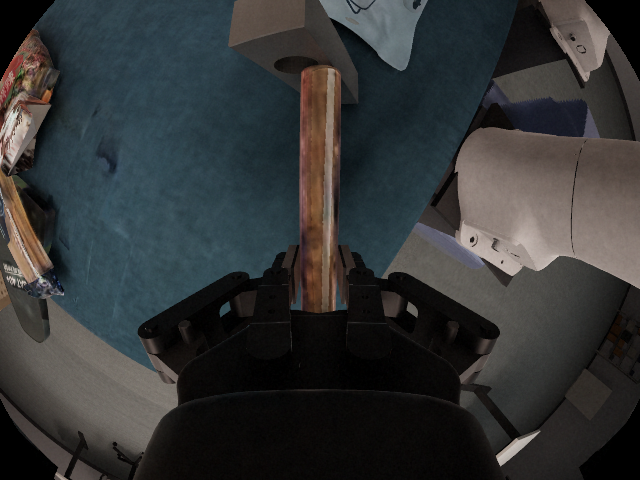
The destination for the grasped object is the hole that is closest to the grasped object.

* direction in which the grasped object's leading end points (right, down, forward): [0.01, -0.96, -0.27]
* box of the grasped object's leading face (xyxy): [301, 63, 340, 78]

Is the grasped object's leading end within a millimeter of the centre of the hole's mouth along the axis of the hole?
yes
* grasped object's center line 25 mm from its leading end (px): (320, 108)
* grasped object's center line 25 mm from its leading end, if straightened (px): (320, 108)
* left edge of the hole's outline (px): (273, 66)
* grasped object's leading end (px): (321, 71)

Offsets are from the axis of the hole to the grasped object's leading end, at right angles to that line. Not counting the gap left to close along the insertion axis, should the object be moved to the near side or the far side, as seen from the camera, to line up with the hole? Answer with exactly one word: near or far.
near

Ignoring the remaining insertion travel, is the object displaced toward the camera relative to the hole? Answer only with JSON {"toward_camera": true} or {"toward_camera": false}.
{"toward_camera": false}

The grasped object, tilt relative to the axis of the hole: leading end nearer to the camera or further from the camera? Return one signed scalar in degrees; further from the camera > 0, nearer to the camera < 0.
0

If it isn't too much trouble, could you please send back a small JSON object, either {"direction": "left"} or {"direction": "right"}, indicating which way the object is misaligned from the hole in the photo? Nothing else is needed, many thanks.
{"direction": "right"}
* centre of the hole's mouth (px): (296, 65)
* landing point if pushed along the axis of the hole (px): (321, 70)
